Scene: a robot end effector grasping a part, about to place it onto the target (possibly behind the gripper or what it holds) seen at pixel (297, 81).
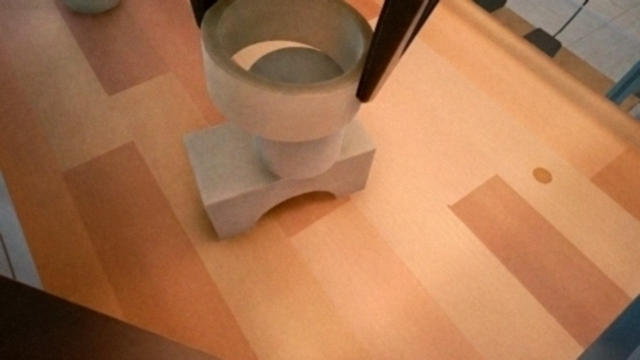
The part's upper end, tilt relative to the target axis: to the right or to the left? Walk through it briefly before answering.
Bottom at (287, 82)
10 mm back along its center line: (290, 50)
If it were straight, that would be at (285, 51)
The difference has a component of 4.4 px to the right
At about 4.21 px/mm, that's 4.4 / 4.21 = 1.0 mm
Its upper end leans asin(1.0 / 10) = 6° that way, so its bottom points to the left
Answer: right
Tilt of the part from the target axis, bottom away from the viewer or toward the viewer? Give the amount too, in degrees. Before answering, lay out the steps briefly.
If it were straight, the part would be seen about 45° from end-on
It's seen about 48° from end-on
Its upper end leans 48 - 45 = 3° away from the viewer, so its bottom points toward the viewer
Answer: 3 degrees toward
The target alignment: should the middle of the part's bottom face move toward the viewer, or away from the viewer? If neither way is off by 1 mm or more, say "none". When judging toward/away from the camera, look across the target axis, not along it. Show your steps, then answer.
Bottom at (287, 82), target at (297, 81)
Gap along the axis ≈ 3.4 mm
Pushed straight on, it lands at (287, 91)
Its miss has a component of 9.7 px toward the viewer
Scale that way ≈ 2.71 px/mm
Offset = 9.7 / 2.71 = 3.6 mm
Answer: away
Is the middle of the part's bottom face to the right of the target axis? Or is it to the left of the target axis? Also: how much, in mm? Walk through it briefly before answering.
Bottom at (287, 82), target at (297, 81)
Gap along the axis ≈ 3.4 mm
Pushed straight on, it lands at (287, 91)
Its miss has a component of 10.1 px to the left
Scale that way ≈ 3.71 px/mm
Offset = 10.1 / 3.71 = 2.7 mm
Answer: 2.7 mm left
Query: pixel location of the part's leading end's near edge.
(288, 142)
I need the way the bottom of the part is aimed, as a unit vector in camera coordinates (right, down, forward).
[-0.15, 0.54, 0.83]
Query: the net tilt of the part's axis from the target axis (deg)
6
